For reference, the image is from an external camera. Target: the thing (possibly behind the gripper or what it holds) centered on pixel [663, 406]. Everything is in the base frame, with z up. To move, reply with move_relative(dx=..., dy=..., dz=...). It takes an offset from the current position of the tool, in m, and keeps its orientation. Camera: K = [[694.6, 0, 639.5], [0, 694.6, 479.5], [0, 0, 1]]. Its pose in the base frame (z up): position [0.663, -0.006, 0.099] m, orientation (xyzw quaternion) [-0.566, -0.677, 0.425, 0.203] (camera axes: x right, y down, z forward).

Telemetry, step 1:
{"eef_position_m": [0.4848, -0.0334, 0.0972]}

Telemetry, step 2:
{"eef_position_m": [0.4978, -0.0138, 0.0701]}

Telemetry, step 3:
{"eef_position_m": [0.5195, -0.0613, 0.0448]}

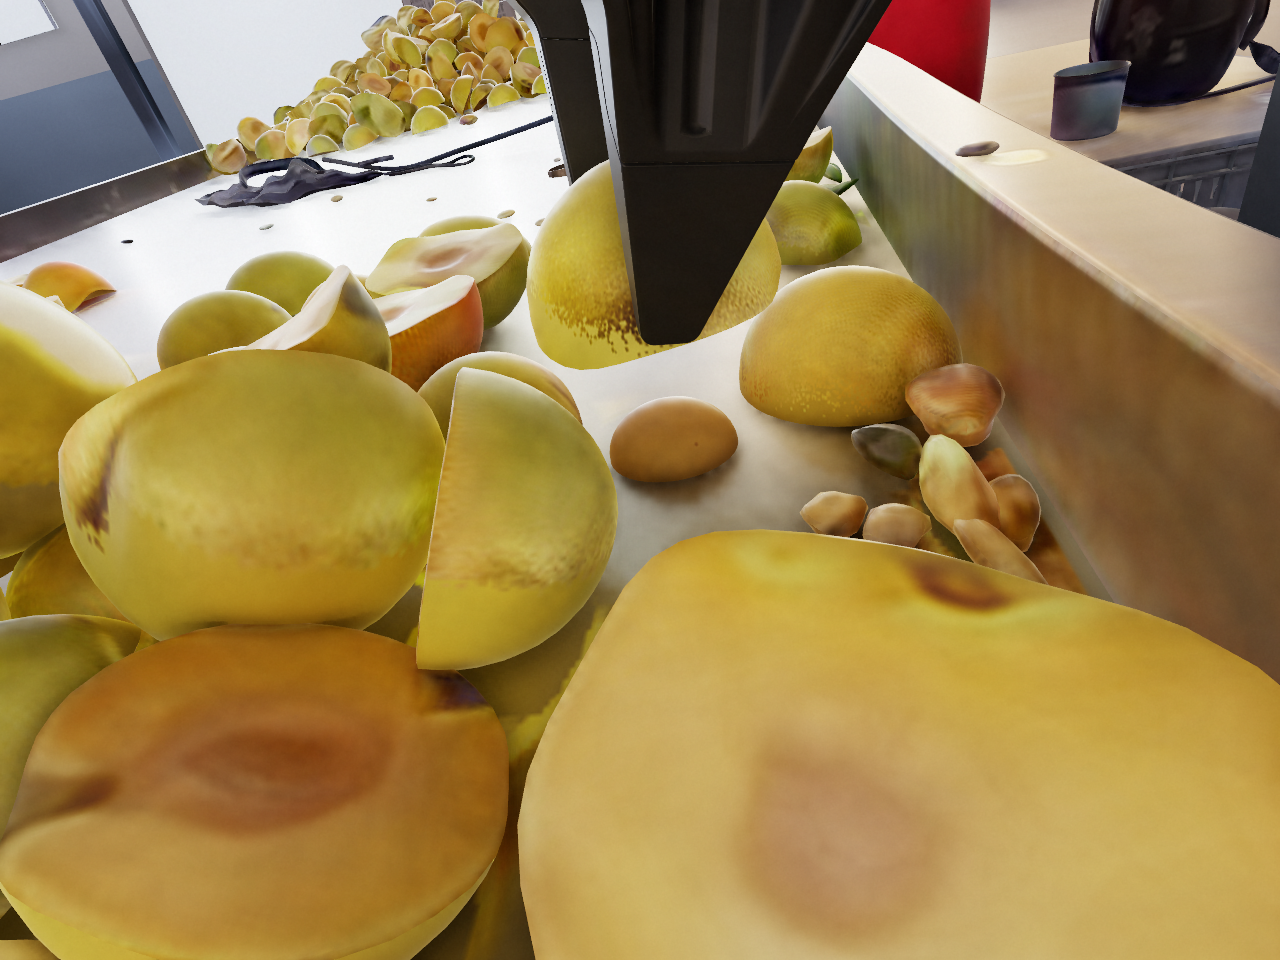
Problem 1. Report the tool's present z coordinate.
0.0448
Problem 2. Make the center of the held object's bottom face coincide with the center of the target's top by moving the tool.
move_relative(dx=-0.0014, dy=-0.0039, dz=-0.0284)
